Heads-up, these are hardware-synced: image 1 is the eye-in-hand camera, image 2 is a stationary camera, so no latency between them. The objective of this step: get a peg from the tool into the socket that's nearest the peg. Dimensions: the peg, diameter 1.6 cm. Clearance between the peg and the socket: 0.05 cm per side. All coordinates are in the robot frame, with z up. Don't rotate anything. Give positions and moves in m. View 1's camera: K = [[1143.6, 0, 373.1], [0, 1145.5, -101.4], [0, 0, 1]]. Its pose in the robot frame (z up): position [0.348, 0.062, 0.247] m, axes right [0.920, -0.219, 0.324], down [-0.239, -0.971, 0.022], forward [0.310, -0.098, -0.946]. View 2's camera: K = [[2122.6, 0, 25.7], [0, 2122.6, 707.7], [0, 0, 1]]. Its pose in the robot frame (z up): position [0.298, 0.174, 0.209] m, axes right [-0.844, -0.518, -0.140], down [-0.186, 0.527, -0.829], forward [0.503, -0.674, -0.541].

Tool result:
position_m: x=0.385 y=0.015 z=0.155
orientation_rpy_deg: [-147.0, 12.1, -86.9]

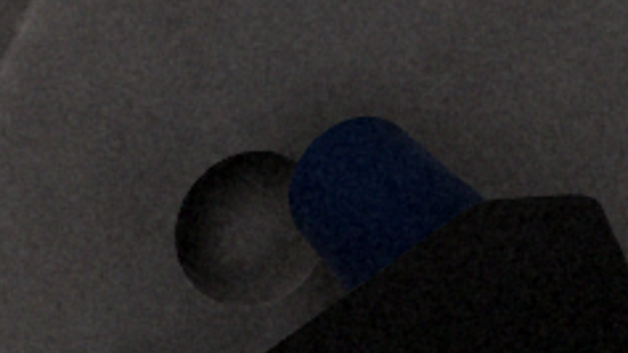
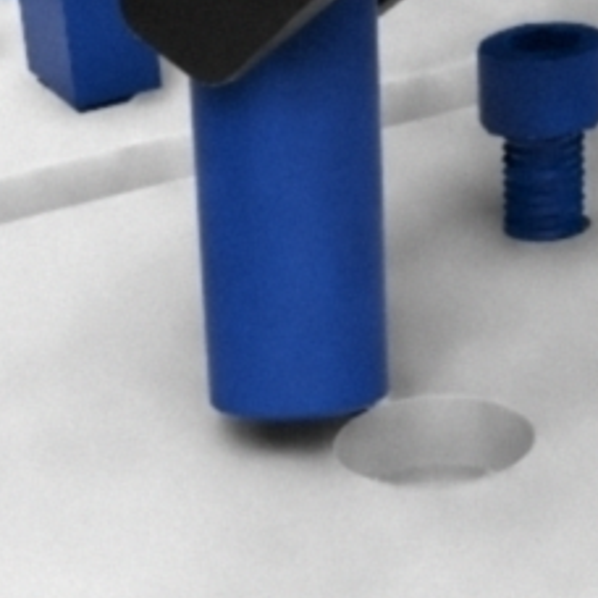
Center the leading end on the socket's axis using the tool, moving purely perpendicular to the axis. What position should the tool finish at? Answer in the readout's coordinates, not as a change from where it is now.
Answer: x=0.373 y=0.012 z=0.155

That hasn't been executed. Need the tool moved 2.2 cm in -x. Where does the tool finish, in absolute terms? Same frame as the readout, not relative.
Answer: x=0.363 y=0.015 z=0.155
